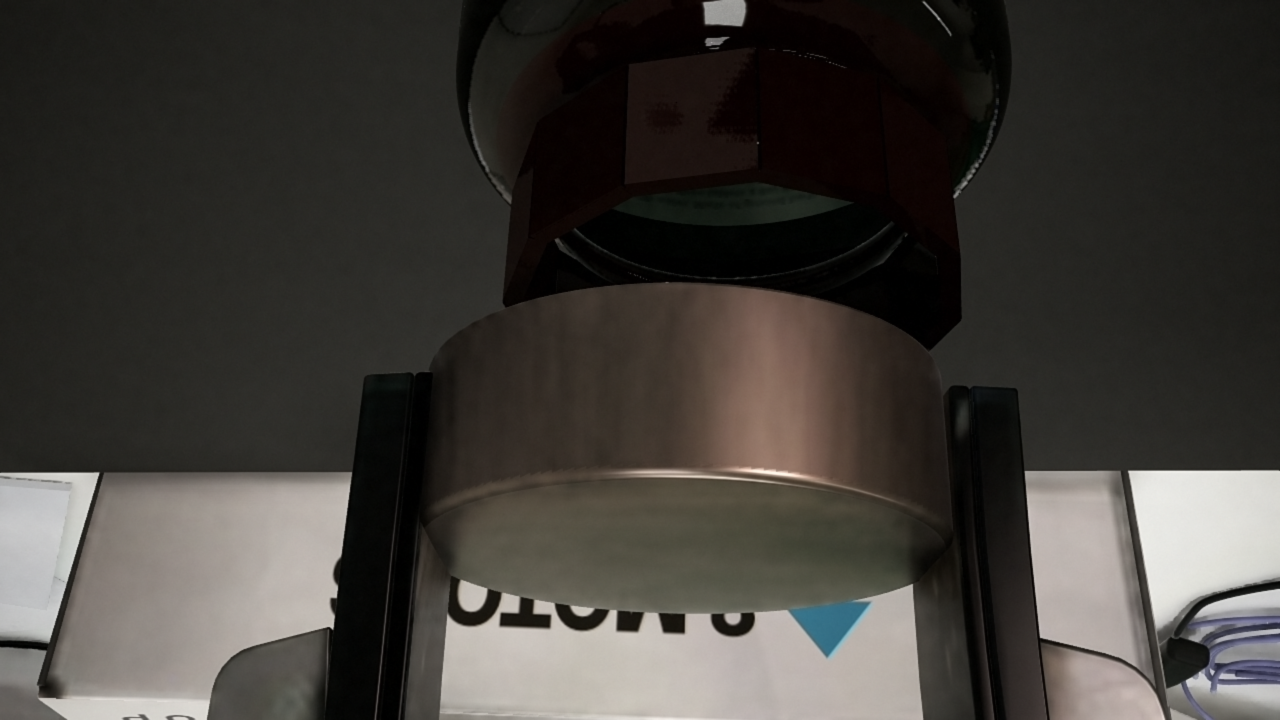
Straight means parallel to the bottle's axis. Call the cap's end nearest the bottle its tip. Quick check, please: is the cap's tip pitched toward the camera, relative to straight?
Yes
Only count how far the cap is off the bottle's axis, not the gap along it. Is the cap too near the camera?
No
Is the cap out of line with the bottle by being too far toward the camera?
No
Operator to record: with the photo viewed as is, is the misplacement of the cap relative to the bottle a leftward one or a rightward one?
Leftward
